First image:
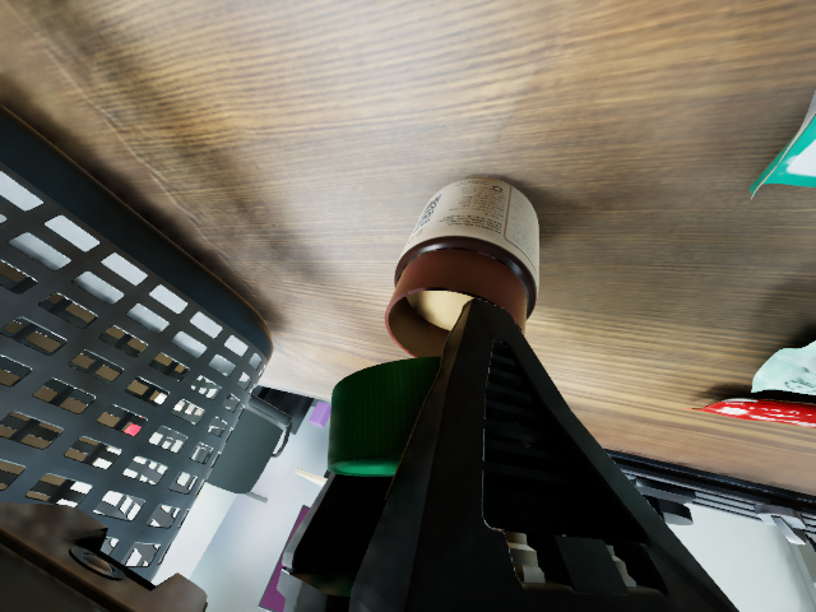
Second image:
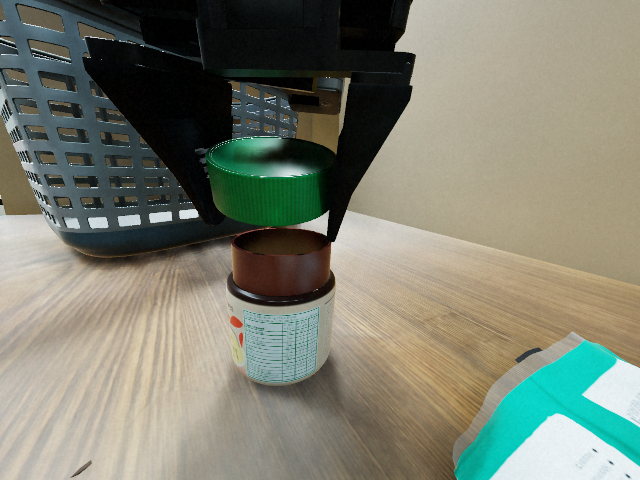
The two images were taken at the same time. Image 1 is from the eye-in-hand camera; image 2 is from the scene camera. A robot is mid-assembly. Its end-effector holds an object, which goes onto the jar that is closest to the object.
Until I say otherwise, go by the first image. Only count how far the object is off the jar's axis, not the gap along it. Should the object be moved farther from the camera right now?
No
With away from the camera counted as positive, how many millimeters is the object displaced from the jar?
3.4 mm
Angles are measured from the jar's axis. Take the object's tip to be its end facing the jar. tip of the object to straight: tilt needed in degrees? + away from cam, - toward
+4°
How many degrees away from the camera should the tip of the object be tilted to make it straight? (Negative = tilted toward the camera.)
4°
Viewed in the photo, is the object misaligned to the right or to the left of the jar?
Left
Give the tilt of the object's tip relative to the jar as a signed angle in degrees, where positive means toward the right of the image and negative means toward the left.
-20°
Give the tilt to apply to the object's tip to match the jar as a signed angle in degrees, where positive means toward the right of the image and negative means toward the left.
+20°
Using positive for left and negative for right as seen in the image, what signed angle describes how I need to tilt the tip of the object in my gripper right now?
-20°
